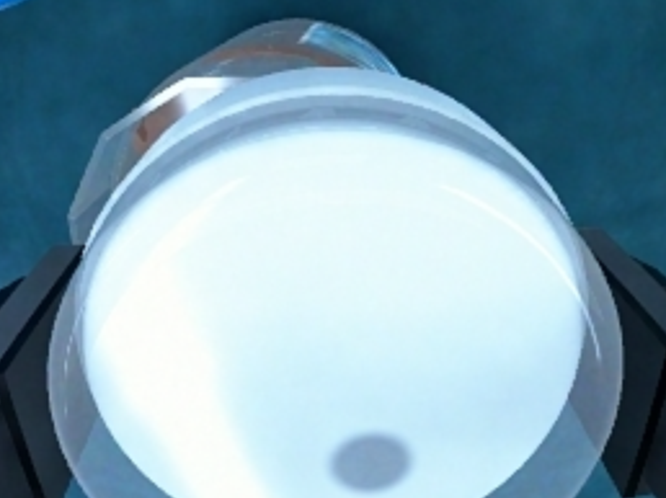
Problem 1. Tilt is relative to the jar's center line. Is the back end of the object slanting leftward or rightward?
It slants rightward.
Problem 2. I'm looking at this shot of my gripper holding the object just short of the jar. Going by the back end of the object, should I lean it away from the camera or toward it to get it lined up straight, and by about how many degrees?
Away from the camera, 2°
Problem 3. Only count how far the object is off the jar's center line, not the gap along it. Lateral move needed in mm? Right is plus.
-13.1 mm
